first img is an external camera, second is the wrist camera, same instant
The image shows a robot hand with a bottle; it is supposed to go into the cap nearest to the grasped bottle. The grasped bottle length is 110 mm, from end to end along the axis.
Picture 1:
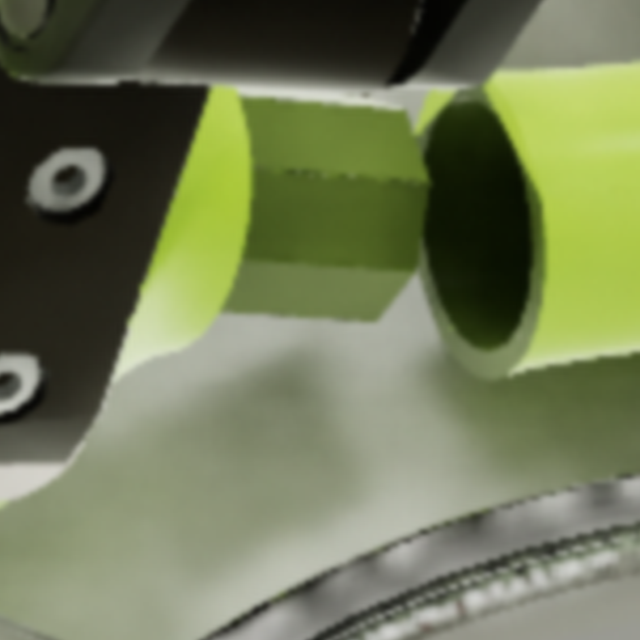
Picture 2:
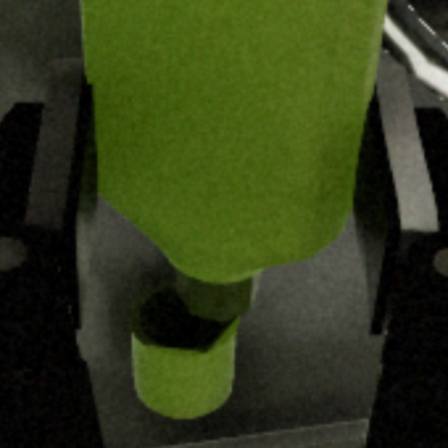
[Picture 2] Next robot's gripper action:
Swing the bottle's tail end 11° away from the viewer, pivoting on its leading end. Move the bottle 5.9 mm to the left and 2.8 mm toward the viewer. Then guide it straight in.
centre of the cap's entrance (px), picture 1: (475, 224)
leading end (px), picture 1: (369, 209)
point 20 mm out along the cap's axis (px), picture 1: (182, 255)
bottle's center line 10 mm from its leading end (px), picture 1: (232, 198)
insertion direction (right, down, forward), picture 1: [0.90, -0.10, 0.42]
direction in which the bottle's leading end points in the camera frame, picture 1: [0.86, 0.06, 0.51]
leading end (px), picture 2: (217, 288)
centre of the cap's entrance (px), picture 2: (183, 316)
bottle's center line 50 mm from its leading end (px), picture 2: (226, 82)
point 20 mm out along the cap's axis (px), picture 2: (183, 228)
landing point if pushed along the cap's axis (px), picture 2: (217, 306)
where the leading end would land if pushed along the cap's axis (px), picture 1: (430, 203)

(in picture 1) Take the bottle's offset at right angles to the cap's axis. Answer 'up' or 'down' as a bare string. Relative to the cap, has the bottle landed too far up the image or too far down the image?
up

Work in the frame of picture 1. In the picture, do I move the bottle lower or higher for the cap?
Move it lower in the picture.
